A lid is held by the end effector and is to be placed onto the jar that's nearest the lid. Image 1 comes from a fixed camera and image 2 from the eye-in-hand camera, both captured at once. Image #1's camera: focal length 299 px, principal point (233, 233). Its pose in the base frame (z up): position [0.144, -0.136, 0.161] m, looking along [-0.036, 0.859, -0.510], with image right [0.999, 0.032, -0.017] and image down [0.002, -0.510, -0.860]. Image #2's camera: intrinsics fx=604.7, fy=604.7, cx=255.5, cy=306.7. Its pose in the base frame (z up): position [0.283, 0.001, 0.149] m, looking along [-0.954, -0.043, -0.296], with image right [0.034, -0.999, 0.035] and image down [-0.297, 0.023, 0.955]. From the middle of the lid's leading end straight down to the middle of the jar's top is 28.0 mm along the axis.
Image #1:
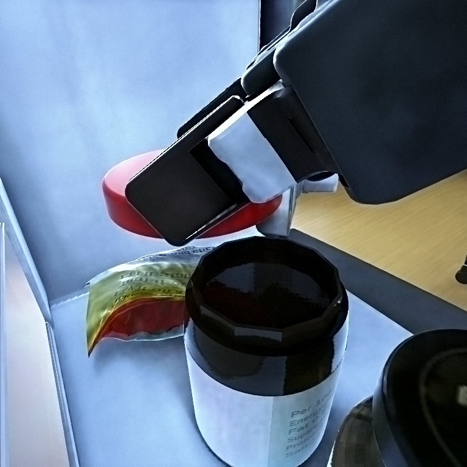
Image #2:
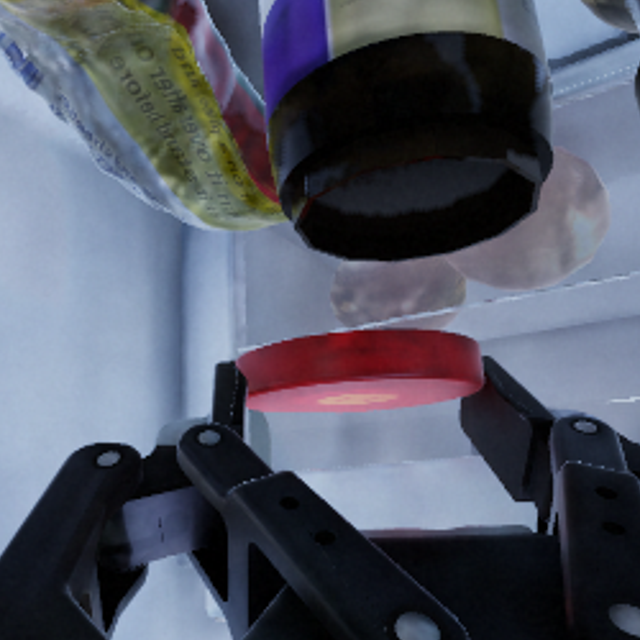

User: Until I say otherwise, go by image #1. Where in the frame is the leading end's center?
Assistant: (197, 195)
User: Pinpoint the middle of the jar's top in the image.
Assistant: (265, 273)
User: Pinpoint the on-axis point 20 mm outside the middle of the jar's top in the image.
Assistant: (267, 229)
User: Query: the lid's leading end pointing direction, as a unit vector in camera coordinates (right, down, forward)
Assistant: [0.03, 0.85, 0.52]
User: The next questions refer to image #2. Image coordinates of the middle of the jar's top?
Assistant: (413, 218)
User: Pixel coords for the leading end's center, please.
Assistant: (353, 358)
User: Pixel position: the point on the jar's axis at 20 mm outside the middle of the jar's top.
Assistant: (422, 297)
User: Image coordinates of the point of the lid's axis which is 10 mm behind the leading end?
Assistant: (356, 395)
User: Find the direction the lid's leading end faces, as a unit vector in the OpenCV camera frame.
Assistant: [-0.04, -0.96, 0.28]
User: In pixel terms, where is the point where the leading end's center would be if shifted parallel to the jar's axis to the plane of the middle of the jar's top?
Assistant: (345, 260)
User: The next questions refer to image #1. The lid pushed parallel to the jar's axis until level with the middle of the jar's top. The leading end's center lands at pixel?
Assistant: (202, 256)
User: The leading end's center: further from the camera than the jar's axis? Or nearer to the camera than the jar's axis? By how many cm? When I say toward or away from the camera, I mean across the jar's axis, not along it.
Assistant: further, 1.31 cm
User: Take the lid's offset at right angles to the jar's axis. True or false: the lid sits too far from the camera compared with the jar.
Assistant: True
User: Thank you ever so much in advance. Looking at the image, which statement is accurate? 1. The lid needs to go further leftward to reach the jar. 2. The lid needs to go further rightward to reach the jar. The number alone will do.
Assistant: 2
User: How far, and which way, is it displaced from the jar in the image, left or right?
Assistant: 25.7 mm left
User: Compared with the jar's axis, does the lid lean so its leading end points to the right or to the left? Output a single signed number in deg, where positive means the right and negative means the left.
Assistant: 1
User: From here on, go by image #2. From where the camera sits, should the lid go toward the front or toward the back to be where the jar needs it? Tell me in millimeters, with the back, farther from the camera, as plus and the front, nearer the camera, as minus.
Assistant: -22.3 mm
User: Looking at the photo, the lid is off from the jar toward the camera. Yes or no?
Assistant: No
